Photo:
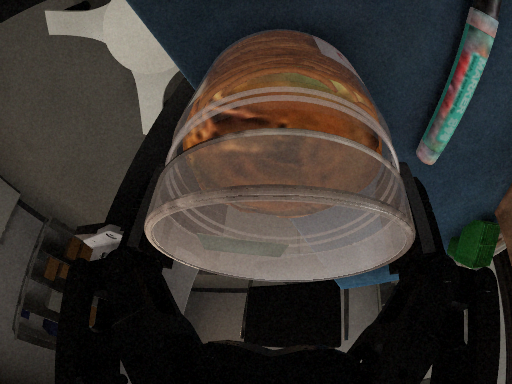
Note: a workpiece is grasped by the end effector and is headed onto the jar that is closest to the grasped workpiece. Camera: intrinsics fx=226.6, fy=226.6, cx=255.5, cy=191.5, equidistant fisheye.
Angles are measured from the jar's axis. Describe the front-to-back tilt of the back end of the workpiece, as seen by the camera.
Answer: Leaning away from the camera
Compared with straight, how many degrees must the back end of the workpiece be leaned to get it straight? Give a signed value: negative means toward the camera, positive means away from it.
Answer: -4°
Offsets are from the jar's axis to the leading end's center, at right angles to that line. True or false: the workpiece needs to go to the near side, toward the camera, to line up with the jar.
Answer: True
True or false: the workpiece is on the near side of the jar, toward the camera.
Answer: False
